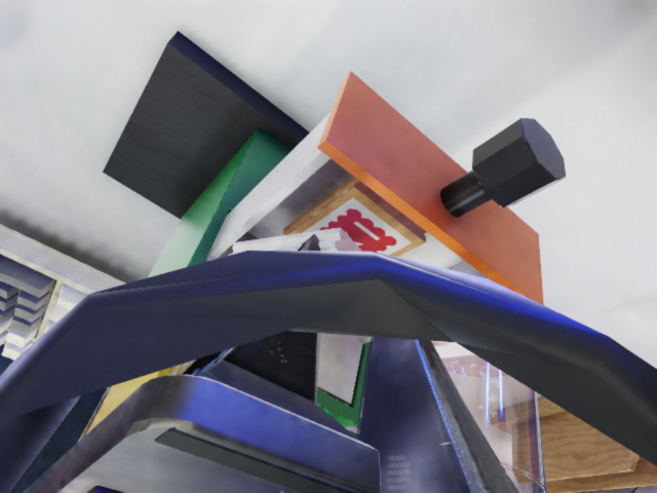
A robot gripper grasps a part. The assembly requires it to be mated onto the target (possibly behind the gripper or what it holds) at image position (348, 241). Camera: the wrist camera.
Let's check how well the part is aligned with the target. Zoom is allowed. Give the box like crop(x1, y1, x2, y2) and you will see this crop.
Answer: crop(200, 70, 510, 380)
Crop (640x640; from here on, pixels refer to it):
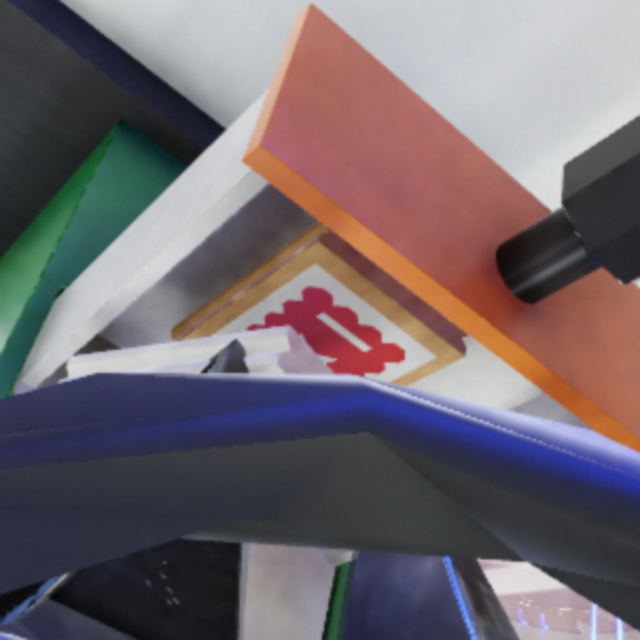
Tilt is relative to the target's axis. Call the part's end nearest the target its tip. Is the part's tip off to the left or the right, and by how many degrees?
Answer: The right, 3°
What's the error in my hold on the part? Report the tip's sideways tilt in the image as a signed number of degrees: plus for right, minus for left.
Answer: 3°
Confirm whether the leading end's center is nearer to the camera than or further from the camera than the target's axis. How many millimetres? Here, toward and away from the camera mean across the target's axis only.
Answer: nearer, 9 mm
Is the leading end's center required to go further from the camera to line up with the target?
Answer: yes
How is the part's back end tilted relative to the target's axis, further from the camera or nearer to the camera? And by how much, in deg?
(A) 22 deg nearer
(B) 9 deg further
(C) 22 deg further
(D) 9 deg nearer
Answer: B
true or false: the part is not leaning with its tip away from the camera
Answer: true
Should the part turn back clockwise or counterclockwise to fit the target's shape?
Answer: counterclockwise
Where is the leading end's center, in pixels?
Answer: [236, 403]
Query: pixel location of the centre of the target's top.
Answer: [305, 354]
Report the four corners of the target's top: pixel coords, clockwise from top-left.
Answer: [160, 350], [319, 239], [466, 357], [294, 441]
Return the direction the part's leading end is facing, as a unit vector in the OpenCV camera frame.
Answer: [0.30, -0.82, 0.48]
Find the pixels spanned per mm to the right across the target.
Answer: 6.1
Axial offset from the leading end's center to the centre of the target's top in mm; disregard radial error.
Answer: 19 mm
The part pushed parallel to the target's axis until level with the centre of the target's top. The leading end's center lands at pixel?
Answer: [265, 306]
